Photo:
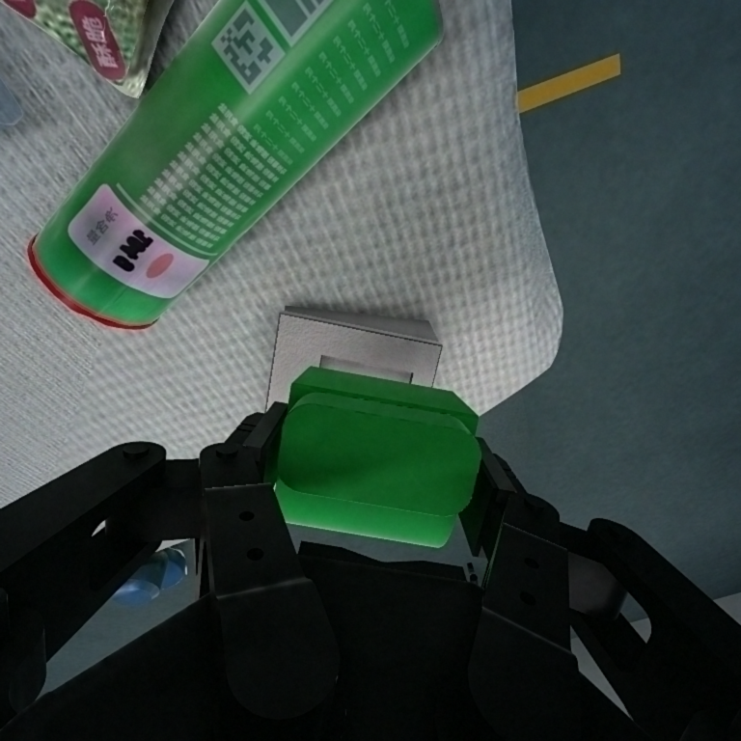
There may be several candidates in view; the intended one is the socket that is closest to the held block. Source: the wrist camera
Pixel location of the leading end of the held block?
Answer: (369, 444)
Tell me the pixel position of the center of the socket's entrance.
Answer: (359, 406)
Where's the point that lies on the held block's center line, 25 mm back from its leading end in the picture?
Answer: (369, 468)
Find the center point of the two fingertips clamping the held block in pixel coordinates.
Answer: (373, 445)
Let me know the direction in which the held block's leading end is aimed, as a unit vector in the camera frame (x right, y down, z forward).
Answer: [-0.01, -0.15, 0.99]
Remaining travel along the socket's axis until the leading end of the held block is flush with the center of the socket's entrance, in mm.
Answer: 96.4 mm
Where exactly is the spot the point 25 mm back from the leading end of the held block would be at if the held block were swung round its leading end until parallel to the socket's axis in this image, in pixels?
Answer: (369, 473)
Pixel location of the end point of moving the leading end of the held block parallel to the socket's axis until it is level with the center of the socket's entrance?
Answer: (370, 385)
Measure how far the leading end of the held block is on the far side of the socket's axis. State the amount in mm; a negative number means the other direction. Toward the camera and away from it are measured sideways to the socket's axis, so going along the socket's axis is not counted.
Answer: -15.1
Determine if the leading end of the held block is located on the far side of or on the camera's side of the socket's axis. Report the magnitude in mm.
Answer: 15.1 mm to the camera's side
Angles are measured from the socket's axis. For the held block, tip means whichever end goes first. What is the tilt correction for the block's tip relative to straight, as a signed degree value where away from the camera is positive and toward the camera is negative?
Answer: -4°
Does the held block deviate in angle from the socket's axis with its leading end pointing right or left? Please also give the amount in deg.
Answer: 0°
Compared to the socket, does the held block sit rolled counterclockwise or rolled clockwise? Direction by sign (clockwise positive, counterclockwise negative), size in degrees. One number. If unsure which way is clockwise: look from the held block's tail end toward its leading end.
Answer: -1
